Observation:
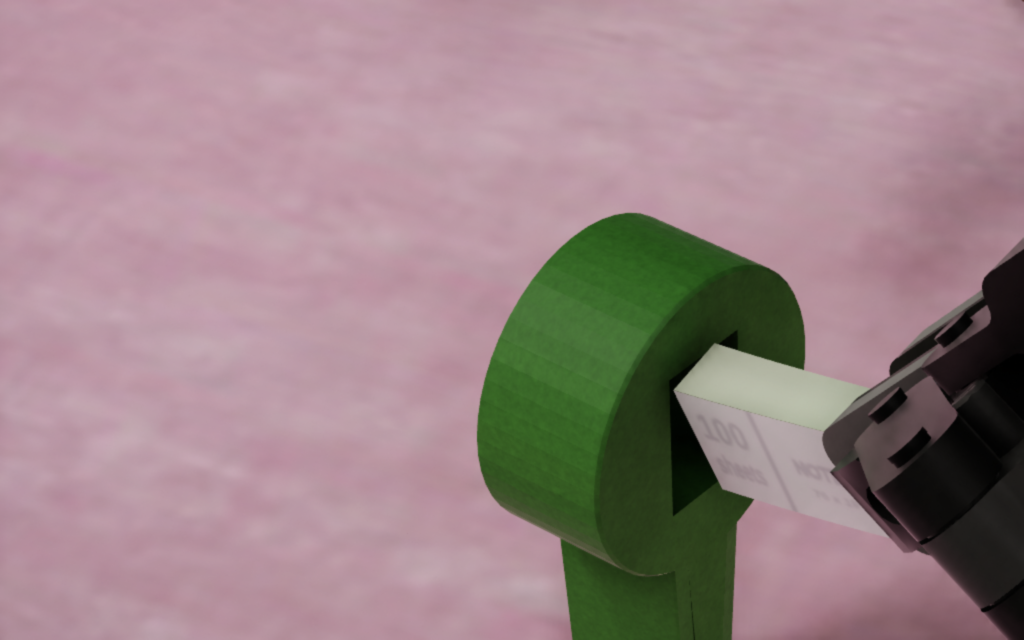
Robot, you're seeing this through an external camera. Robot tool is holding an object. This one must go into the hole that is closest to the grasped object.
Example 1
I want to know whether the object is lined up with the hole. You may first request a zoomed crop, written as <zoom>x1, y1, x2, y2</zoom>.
<zoom>650, 240, 1010, 600</zoom>
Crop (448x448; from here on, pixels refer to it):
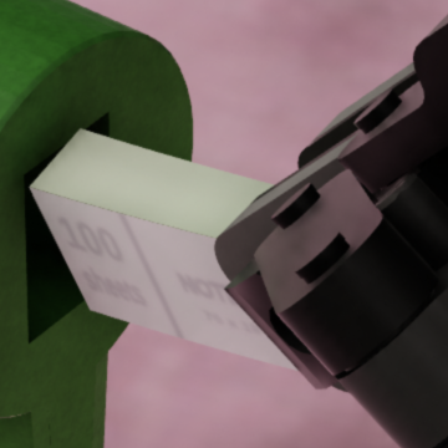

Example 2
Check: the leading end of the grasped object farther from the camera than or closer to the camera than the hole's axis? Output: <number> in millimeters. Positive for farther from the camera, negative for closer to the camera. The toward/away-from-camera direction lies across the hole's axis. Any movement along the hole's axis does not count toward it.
-6.3

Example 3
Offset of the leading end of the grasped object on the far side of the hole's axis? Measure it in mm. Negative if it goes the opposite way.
-6.3

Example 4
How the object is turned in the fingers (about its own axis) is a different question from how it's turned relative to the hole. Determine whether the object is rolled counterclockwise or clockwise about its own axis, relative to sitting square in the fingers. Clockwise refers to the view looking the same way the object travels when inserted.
Counterclockwise

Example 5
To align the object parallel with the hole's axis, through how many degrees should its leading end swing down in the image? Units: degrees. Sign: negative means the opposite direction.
-8

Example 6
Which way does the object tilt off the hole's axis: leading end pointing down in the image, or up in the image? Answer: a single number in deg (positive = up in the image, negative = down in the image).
-8

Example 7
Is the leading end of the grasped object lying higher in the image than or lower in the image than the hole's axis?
Higher

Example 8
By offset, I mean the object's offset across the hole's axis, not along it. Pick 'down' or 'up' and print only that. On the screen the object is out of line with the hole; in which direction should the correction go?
down

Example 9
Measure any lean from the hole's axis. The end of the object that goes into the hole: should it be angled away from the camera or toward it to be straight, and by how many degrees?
Toward the camera, 11°

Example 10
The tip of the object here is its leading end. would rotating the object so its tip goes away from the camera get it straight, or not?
no

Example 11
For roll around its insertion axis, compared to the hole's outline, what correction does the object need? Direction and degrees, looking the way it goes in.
Clockwise 14°

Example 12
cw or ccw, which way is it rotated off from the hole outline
ccw

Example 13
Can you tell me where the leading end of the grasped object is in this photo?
[85, 219]

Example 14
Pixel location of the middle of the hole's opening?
[68, 228]

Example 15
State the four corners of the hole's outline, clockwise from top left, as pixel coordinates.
[23, 175], [108, 111], [111, 279], [28, 344]

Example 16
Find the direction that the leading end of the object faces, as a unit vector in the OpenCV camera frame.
[-0.70, -0.17, 0.69]

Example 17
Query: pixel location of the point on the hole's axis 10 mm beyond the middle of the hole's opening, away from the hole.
[138, 261]

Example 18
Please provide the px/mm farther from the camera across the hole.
4.5

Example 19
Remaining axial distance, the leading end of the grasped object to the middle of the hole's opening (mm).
5.2 mm

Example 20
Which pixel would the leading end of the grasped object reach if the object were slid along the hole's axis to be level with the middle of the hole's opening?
[48, 202]
